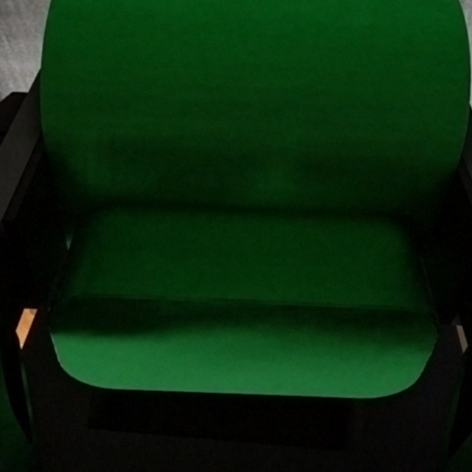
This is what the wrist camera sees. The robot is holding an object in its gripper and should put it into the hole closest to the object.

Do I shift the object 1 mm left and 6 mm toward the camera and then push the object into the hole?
Not yet. That move goes the wrong way. Turn the object 3 deg clockwise, as seen from its back end. Move the object 1 mm left and 6 mm away from the camera. Then slide it straight in.

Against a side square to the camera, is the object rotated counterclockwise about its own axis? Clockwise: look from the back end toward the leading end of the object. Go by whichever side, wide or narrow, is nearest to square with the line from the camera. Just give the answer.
Yes

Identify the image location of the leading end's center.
(242, 263)

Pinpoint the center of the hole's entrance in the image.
(234, 321)

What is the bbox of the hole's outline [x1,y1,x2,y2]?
[76, 225, 372, 453]

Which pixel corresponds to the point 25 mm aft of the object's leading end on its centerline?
(248, 178)

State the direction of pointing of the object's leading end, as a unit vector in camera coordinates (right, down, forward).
[-0.06, 0.80, 0.60]

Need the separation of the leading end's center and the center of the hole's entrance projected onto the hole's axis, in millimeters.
32 mm

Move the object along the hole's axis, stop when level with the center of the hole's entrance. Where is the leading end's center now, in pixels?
(235, 343)
